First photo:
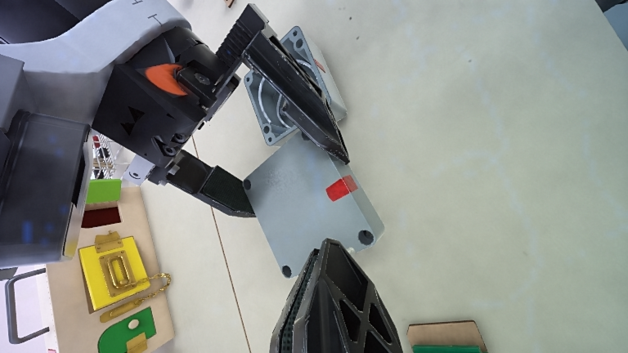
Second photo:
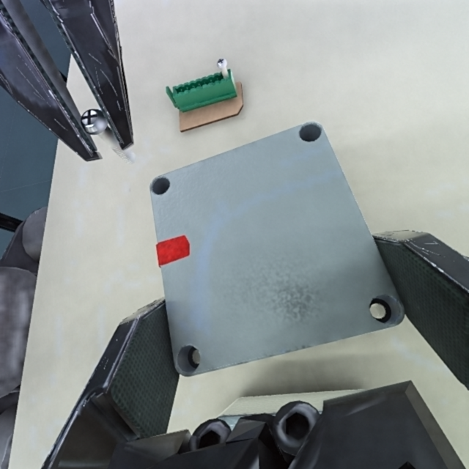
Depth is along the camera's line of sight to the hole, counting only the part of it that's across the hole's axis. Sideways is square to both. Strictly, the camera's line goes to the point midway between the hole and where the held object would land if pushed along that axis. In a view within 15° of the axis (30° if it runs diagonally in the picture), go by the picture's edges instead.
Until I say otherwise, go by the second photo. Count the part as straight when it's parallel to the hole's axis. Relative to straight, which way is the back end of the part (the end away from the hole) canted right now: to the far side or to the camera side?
Camera side
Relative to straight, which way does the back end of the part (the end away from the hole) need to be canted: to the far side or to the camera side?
Far side
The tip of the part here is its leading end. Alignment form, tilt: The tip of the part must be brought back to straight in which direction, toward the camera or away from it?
The tip must be brought back 9.2° toward the camera.
